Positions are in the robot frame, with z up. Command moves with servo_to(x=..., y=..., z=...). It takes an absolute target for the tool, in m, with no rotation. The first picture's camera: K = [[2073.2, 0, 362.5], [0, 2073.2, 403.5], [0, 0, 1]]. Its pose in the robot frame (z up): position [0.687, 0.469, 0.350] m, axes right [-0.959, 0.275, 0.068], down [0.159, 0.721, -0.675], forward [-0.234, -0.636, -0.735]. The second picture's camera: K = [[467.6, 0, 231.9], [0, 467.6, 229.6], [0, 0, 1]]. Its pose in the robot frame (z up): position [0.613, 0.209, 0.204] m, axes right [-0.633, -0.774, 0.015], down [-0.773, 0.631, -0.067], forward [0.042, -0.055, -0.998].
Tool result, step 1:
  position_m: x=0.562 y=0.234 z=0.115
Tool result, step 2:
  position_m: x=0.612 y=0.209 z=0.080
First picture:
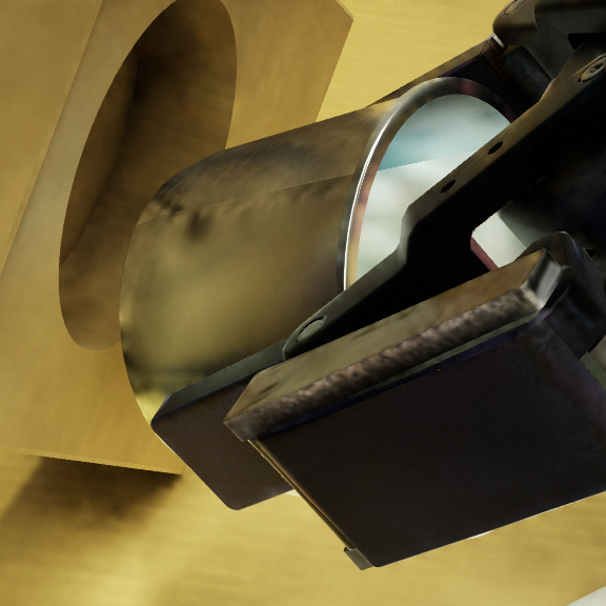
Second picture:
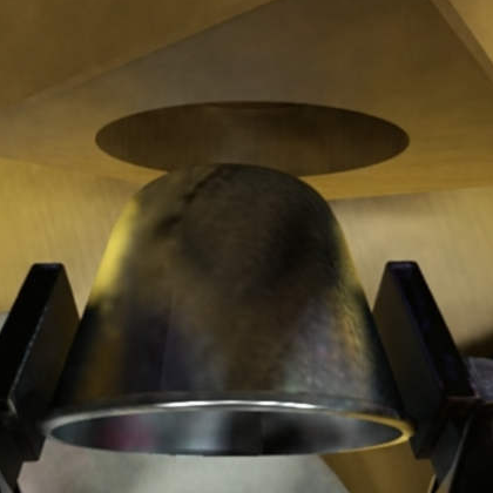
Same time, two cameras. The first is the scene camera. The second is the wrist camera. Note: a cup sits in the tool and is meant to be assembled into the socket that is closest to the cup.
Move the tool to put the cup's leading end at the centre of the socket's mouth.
servo_to(x=0.620, y=0.196, z=0.106)
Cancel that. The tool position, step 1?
x=0.562 y=0.234 z=0.115
